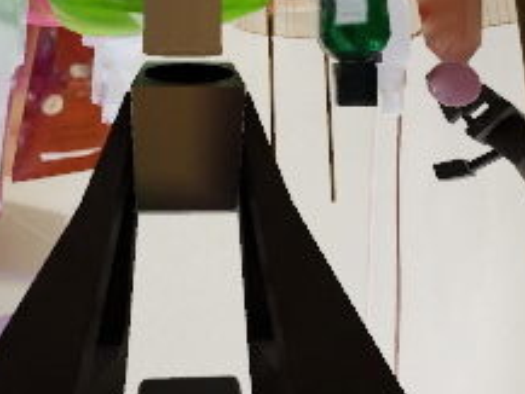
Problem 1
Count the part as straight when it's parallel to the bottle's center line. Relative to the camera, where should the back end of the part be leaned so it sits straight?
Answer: Toward the camera
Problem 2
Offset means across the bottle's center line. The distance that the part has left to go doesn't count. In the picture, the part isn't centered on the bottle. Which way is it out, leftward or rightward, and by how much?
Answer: Rightward, 1.6 mm
